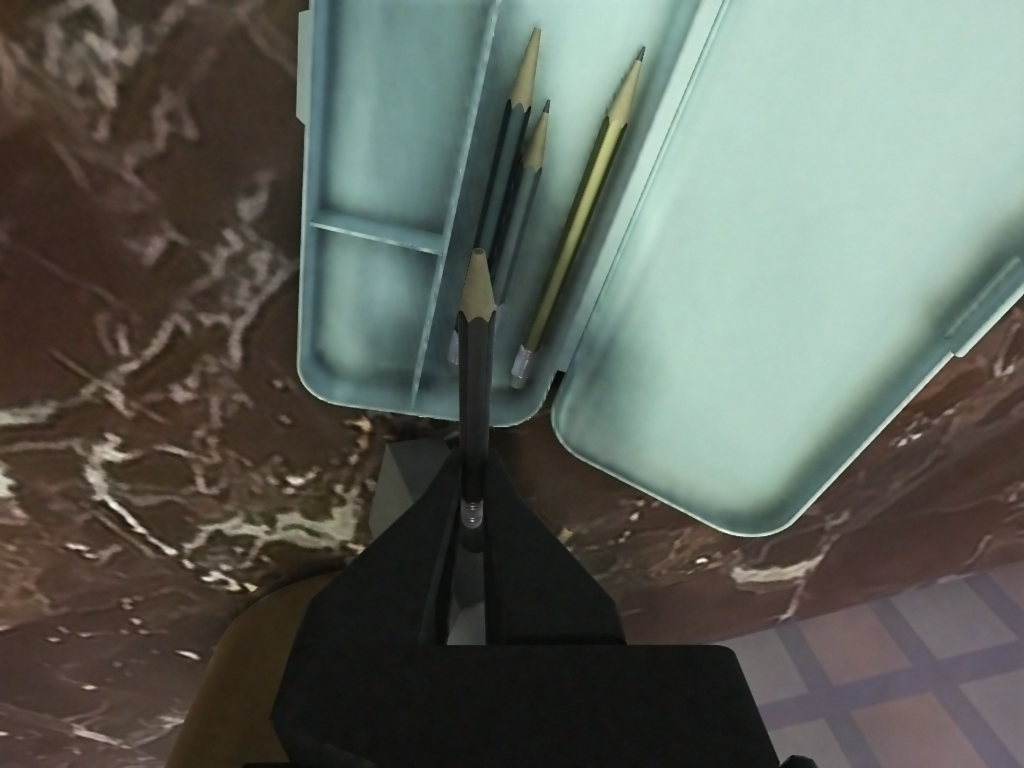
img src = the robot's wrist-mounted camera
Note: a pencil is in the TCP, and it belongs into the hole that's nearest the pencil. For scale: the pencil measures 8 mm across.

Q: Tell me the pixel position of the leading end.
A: (472, 520)
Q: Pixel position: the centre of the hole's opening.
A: (474, 540)
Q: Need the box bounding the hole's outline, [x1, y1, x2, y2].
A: [459, 528, 488, 553]
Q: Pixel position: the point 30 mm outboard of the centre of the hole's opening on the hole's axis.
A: (498, 484)
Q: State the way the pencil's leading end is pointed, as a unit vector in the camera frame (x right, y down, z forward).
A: [-0.07, 0.69, 0.72]
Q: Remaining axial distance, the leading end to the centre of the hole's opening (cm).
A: 0.9 cm
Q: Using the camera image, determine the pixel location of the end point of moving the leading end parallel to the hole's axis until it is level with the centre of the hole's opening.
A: (465, 535)
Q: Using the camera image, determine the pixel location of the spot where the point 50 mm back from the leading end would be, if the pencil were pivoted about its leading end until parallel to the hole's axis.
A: (516, 413)
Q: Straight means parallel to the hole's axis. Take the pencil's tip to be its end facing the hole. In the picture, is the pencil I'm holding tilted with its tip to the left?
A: No
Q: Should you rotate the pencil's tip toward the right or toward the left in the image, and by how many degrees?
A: Toward the left, 9.6°
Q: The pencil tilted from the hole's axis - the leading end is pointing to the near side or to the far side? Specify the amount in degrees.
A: far side, 15.6°
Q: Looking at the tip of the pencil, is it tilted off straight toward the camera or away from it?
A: Away
